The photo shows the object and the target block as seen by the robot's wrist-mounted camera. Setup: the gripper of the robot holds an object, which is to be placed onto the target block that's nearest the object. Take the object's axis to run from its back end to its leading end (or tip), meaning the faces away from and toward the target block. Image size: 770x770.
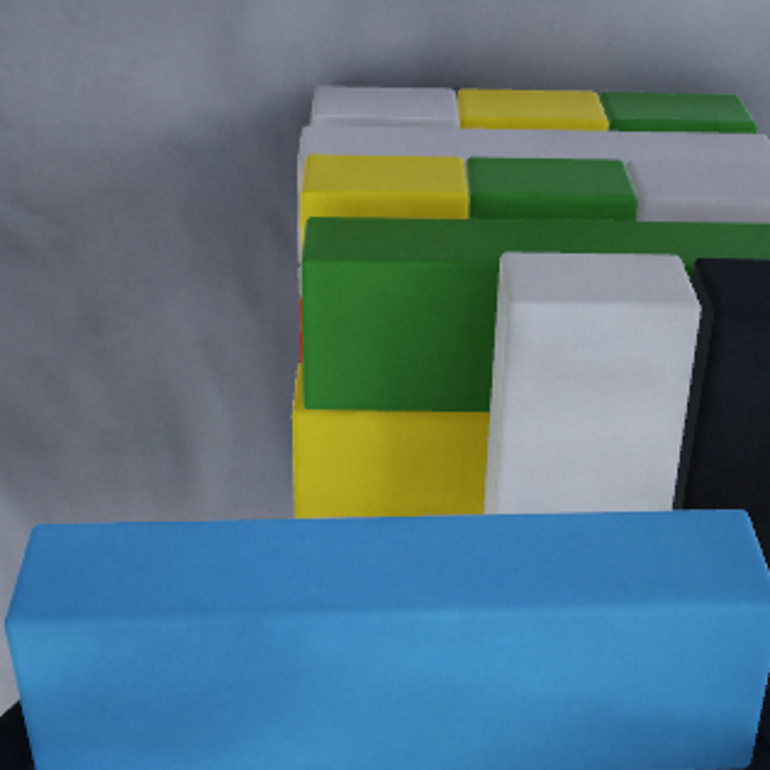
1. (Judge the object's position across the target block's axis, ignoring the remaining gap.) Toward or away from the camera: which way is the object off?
Toward the camera
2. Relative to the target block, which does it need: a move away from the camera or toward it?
away
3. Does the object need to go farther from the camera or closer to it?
Farther from the camera, by 12.3 mm.
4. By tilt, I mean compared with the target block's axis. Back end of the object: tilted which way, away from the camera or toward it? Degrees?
Away from the camera, 4°
